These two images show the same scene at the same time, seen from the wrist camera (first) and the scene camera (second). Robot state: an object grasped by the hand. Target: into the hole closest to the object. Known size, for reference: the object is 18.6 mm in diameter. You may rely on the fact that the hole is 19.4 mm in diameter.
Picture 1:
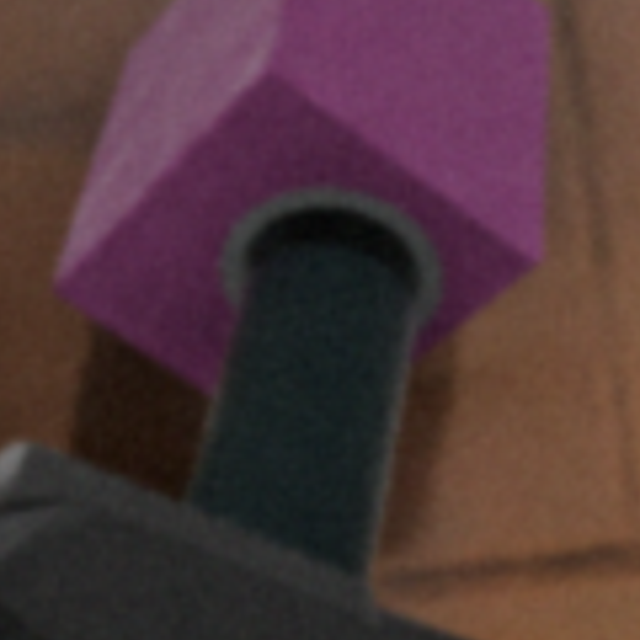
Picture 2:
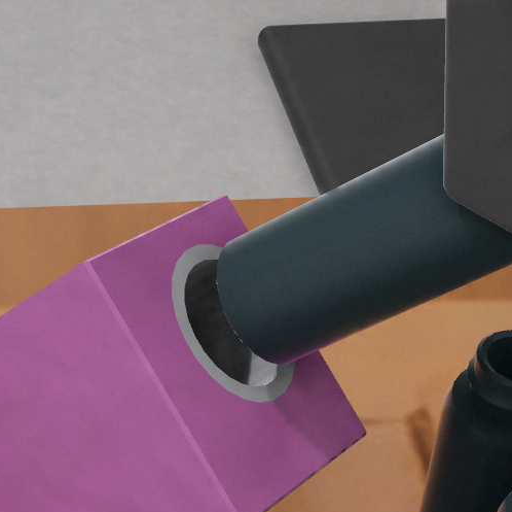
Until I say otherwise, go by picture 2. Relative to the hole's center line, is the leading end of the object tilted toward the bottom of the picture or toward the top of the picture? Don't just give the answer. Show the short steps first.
Leading end at [258, 302]
30 mm back along its center line: [430, 221]
If it were straight, that would be at [421, 204]
The difference has a component of 18.5 px toward the bottom of the picture
At about 7.71 px/mm, that's 18.5 / 7.71 = 2.4 mm
Its rear end leans asin(2.4 / 30) = 5° that way, so its leading end points toward the top of the picture
Answer: up
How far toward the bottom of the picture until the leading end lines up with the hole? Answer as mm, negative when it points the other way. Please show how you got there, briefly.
Leading end at [258, 302], hole at [234, 322]
Gap along the axis ≈ 5.1 mm
Pushed straight in, it lands at [232, 317]
Its miss has a component of 5.1 px toward the top of the picture
Scale that way ≈ 7.17 px/mm
Offset = 5.1 / 7.17 = 0.7 mm
Answer: +0.7
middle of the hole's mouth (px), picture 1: [330, 278]
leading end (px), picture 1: [329, 304]
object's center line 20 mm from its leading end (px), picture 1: [298, 442]
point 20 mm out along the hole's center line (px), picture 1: [309, 403]
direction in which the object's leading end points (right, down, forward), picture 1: [0.23, -0.72, 0.66]
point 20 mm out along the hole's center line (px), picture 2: [339, 260]
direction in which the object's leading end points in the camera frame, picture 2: [-0.76, 0.35, 0.55]
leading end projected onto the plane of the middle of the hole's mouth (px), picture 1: [334, 274]
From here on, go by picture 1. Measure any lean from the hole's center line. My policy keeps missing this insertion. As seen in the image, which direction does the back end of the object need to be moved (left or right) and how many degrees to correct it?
Right, 2 degrees
